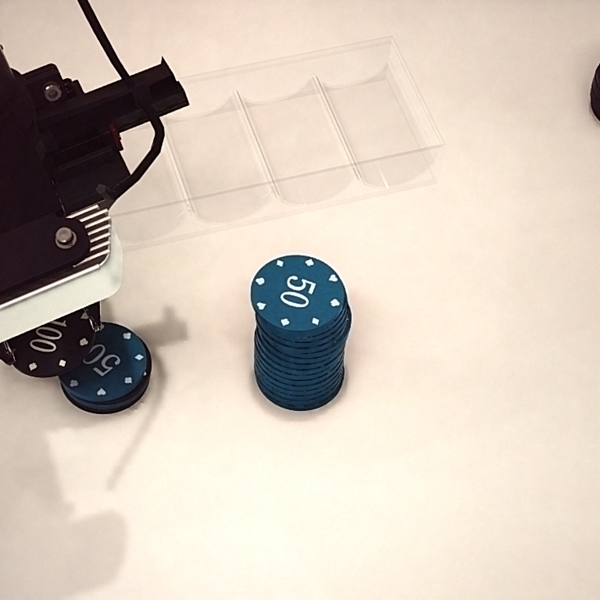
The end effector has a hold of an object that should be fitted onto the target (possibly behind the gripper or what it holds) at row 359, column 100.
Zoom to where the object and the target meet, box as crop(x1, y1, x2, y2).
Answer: crop(0, 240, 220, 460)
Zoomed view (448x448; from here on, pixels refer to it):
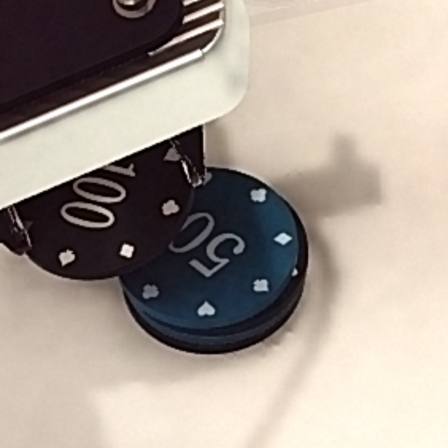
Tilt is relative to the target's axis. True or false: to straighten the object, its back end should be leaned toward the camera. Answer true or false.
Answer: false
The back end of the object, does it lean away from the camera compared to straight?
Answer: No
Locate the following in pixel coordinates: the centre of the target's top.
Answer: (205, 242)
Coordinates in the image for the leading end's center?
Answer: (102, 198)
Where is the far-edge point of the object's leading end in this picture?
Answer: (92, 120)
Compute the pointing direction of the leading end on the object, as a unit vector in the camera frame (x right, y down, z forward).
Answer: [0.12, 0.53, 0.84]
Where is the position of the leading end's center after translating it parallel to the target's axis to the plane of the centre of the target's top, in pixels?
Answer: (109, 244)
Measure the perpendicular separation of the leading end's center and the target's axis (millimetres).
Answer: 19.7 mm
